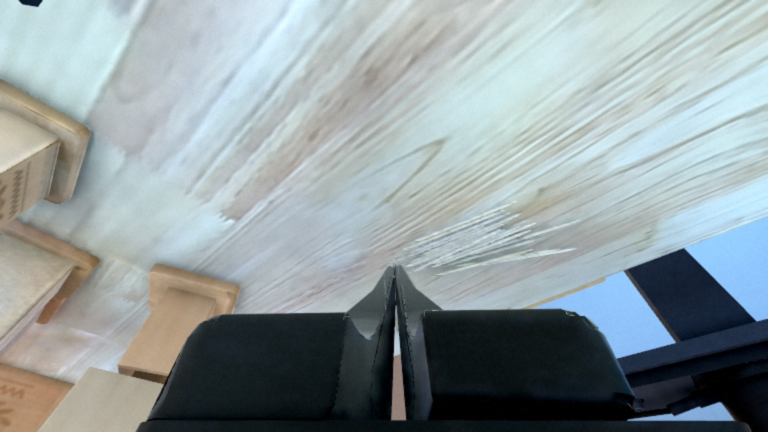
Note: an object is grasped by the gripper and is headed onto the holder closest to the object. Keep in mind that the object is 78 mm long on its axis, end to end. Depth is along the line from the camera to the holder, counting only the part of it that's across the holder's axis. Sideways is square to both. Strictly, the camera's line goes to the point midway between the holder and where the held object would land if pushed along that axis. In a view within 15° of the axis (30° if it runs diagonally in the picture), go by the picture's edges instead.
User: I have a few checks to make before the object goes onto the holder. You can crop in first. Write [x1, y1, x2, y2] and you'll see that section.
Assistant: [80, 292, 220, 432]
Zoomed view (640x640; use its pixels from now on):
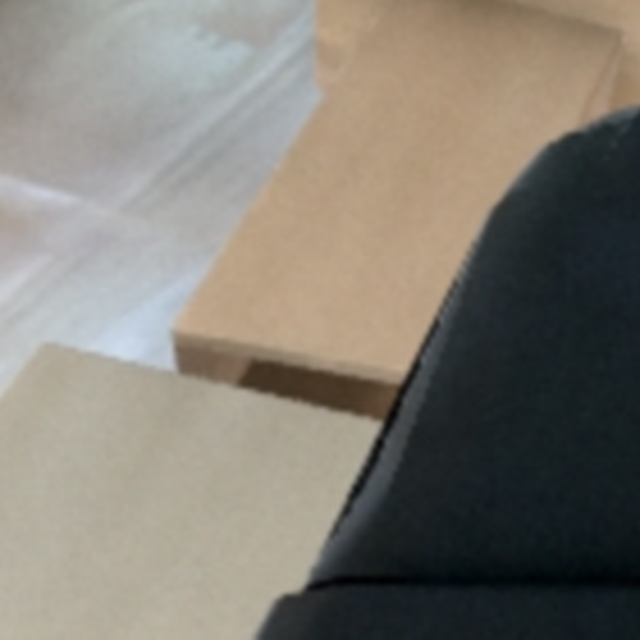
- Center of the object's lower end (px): [244, 450]
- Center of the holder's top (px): [313, 402]
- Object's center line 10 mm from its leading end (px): [187, 537]
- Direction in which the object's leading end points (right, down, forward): [0.06, -0.62, 0.78]
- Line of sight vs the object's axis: 74°
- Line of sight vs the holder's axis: 73°
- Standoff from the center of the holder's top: 0.004 m
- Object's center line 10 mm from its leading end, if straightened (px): [193, 539]
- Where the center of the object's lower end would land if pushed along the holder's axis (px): [265, 412]
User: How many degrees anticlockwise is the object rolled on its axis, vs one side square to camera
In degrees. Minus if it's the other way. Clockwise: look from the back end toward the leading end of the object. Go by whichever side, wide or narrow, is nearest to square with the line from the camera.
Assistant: +11
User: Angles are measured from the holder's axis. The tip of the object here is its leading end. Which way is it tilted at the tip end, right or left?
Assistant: right
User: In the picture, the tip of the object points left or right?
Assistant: right
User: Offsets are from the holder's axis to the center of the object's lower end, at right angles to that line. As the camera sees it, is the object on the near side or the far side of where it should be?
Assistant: the far side
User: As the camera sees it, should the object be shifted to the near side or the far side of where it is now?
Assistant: the near side
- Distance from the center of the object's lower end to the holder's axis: 0.009 m
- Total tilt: 3°
